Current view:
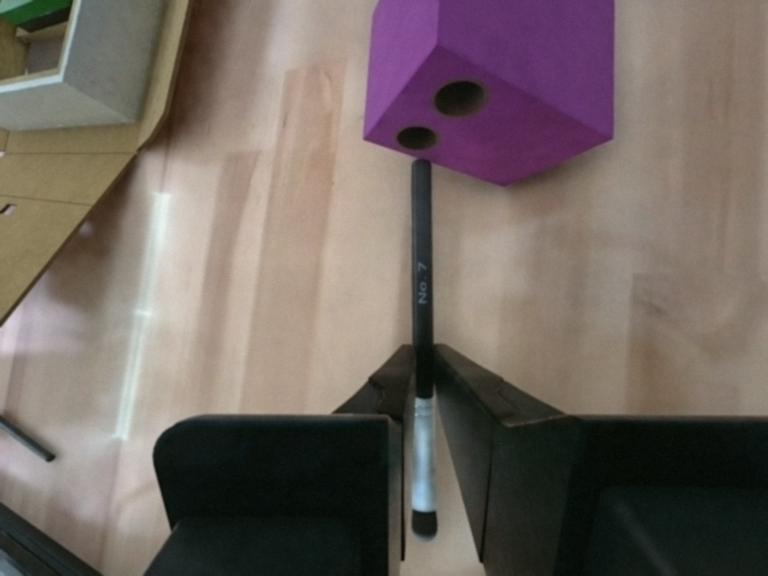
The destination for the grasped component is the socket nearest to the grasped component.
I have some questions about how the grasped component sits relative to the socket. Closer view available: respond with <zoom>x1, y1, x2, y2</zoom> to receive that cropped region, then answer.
<zoom>350, 110, 500, 260</zoom>
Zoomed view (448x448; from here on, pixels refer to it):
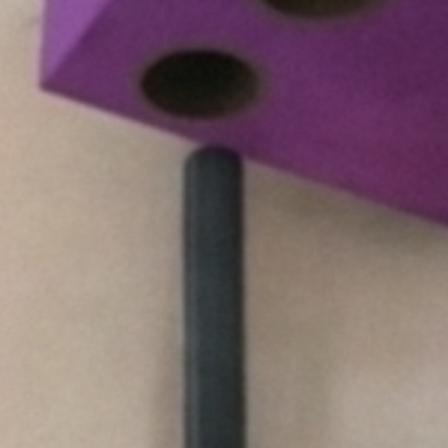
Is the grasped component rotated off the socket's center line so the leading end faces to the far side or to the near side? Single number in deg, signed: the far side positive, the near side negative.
-9
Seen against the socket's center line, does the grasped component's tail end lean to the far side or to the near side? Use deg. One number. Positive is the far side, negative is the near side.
+9
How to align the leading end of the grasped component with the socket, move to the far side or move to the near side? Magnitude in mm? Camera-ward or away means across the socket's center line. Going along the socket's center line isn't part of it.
Near side, 2.8 mm
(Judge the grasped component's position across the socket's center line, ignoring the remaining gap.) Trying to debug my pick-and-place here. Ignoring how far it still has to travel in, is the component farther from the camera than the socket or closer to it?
Farther
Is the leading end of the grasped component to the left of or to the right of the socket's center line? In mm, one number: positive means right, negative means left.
+1.8
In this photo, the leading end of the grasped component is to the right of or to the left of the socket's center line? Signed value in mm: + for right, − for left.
+1.8
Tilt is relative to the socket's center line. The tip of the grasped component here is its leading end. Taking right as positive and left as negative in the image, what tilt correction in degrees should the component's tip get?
4°
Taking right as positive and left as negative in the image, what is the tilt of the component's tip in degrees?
-4°
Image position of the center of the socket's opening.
(199, 86)
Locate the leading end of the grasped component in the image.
(212, 146)
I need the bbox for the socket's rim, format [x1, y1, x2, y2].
[140, 49, 259, 118]
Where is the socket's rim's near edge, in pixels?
(201, 49)
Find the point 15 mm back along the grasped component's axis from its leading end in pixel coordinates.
(213, 282)
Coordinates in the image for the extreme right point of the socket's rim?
(259, 87)
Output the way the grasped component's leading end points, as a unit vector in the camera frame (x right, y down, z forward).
[-0.02, -1.00, -0.07]
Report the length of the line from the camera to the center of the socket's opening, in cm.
11.0 cm
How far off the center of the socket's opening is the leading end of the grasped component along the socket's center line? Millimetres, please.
5.3 mm
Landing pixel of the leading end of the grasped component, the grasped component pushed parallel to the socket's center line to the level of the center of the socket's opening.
(215, 101)
